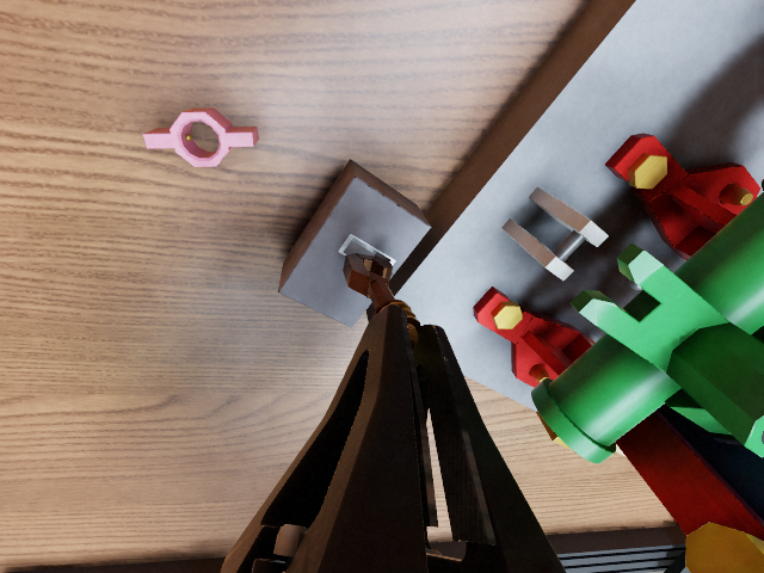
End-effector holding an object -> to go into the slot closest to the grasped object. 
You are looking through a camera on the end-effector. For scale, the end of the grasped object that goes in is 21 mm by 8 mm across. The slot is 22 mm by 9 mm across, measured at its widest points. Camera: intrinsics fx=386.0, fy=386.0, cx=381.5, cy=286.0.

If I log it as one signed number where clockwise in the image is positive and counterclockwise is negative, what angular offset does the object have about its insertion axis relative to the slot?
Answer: -22°
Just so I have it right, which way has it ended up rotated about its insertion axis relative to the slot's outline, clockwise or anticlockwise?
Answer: Anticlockwise
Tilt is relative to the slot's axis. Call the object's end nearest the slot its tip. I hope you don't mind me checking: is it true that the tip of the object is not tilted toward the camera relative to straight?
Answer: Yes
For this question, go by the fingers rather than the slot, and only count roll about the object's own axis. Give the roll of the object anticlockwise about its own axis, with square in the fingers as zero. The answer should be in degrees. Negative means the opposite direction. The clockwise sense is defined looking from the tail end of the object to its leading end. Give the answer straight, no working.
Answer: +15
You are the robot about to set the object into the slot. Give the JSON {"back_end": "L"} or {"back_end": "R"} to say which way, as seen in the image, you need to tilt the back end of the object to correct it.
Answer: {"back_end": "L"}
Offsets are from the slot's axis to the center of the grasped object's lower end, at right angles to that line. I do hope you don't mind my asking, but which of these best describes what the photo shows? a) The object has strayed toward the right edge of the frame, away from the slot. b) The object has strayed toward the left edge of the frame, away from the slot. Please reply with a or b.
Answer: b
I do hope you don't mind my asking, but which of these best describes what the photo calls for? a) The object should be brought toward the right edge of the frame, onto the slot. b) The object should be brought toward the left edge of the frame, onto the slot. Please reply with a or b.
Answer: a
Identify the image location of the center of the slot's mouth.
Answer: (367, 256)
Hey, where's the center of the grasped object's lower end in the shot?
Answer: (364, 262)
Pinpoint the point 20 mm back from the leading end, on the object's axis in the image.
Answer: (372, 278)
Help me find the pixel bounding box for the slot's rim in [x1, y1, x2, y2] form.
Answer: [342, 237, 391, 274]
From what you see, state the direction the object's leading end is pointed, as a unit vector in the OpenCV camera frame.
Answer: [-0.21, -0.39, 0.90]
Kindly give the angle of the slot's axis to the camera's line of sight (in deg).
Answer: 27
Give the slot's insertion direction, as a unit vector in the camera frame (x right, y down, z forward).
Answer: [-0.13, -0.50, 0.85]
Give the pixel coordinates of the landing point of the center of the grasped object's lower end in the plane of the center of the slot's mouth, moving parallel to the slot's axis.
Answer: (364, 261)
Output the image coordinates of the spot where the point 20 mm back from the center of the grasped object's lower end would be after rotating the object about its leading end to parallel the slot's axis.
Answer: (369, 283)
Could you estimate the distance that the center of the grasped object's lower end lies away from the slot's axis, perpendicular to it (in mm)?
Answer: 3.0
